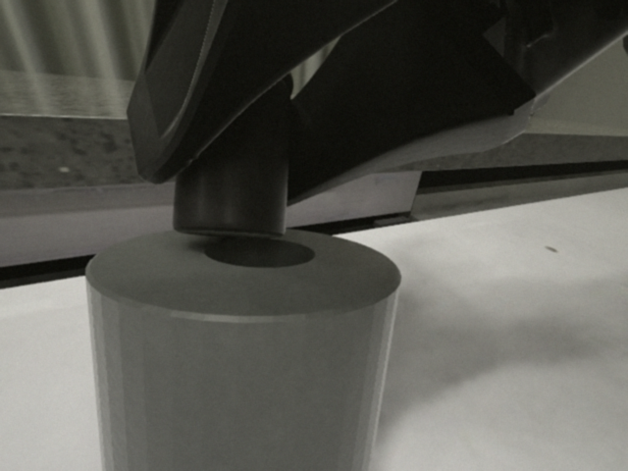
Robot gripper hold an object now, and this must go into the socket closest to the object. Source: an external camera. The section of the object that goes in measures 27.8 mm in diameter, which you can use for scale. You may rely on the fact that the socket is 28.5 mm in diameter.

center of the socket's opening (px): [261, 250]
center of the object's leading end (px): [231, 235]
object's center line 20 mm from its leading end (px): [236, 160]
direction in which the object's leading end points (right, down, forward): [-0.04, 1.00, -0.07]
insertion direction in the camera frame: [-0.09, 0.98, 0.20]
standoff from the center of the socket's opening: 3.4 mm
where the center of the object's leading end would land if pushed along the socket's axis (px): [231, 247]
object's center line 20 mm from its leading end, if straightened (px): [233, 156]
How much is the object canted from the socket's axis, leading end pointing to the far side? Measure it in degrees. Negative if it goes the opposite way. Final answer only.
-16
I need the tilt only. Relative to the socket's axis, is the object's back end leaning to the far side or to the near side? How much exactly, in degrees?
16° to the far side
